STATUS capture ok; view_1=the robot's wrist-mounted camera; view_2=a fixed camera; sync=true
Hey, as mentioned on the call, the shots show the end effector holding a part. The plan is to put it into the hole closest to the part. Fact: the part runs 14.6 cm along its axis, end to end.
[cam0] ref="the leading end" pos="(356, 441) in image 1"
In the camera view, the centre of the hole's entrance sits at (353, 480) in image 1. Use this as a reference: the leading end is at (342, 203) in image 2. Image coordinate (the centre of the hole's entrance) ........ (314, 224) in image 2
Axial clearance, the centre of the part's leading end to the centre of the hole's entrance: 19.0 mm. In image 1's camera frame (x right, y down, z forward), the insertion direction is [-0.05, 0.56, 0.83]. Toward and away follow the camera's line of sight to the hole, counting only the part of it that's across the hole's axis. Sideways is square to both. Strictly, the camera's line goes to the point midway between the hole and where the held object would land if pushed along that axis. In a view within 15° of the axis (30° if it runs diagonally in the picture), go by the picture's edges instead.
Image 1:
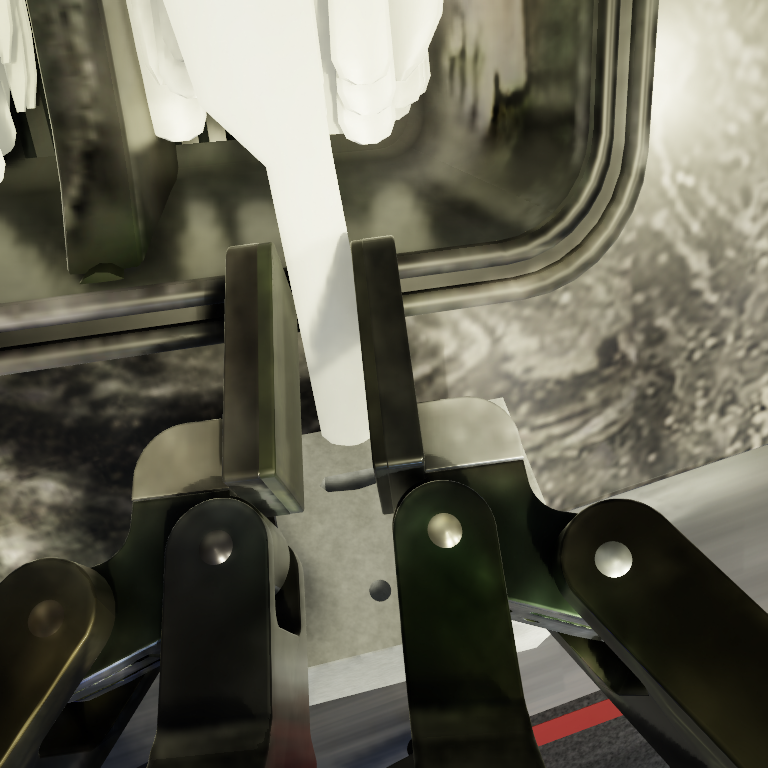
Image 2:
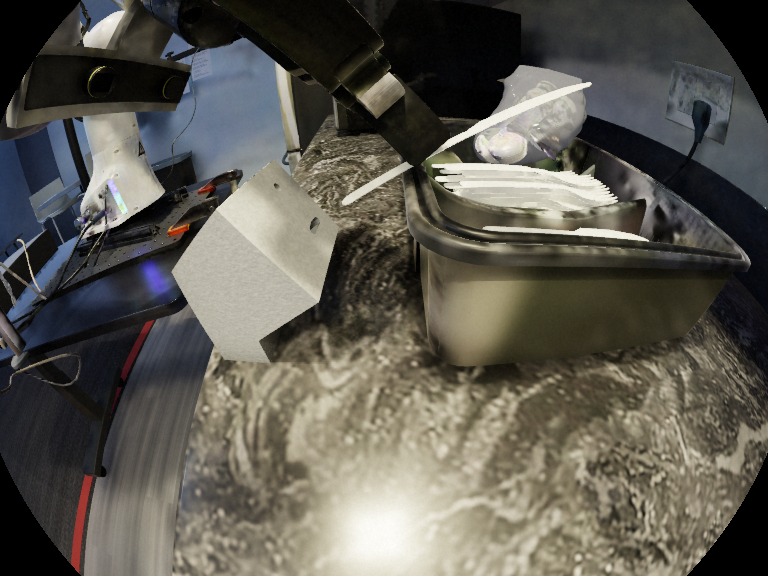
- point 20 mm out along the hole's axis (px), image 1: (354, 439)
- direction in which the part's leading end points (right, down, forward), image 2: [-0.86, 0.46, 0.23]
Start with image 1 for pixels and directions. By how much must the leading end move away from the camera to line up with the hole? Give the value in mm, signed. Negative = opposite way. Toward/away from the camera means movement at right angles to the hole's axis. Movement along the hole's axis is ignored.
0
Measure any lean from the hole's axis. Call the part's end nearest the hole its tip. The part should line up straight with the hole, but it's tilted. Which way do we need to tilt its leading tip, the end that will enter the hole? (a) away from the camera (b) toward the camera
a
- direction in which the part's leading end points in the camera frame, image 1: [0.10, 0.62, 0.78]
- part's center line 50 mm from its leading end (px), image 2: (435, 149)
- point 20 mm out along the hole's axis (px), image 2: (344, 201)
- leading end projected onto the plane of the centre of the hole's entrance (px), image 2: (314, 225)
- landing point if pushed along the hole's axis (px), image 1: (355, 480)
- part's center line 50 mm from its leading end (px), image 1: (313, 265)
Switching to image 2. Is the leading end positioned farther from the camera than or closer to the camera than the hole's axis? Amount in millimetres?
0 mm
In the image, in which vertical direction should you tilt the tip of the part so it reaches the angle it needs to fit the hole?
Down
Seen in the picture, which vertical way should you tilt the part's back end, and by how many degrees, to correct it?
Up, 4°
